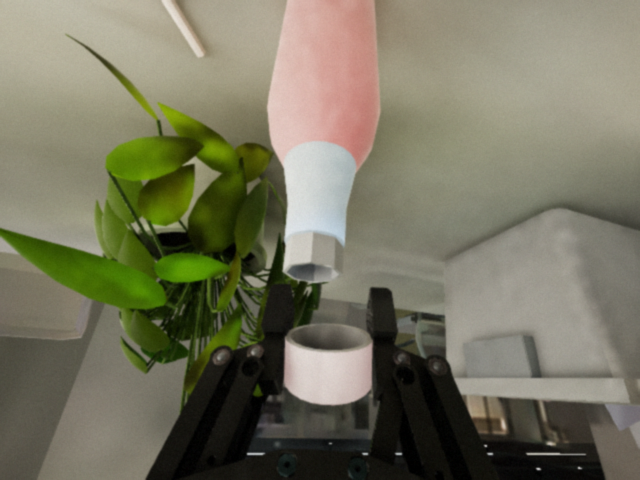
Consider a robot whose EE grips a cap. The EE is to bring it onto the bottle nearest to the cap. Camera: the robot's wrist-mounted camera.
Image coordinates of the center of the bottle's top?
[312, 273]
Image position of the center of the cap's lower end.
[328, 335]
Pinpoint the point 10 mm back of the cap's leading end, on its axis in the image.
[328, 364]
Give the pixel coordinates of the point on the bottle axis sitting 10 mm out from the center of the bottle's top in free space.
[311, 297]
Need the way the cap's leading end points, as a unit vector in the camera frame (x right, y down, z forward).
[0.02, -1.00, 0.00]
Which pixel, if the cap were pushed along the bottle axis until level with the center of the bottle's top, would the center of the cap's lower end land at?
[331, 266]
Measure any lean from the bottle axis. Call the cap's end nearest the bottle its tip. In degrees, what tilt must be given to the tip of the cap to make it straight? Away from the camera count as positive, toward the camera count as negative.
+26°
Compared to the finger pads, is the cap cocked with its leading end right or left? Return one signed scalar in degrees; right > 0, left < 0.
0
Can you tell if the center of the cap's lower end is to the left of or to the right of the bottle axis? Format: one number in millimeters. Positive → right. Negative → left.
7.3
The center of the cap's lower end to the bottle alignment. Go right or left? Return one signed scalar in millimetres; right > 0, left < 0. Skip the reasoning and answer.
-7.3
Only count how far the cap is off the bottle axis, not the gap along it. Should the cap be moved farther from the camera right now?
Yes
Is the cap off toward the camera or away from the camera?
toward the camera
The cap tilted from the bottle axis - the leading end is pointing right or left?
Left
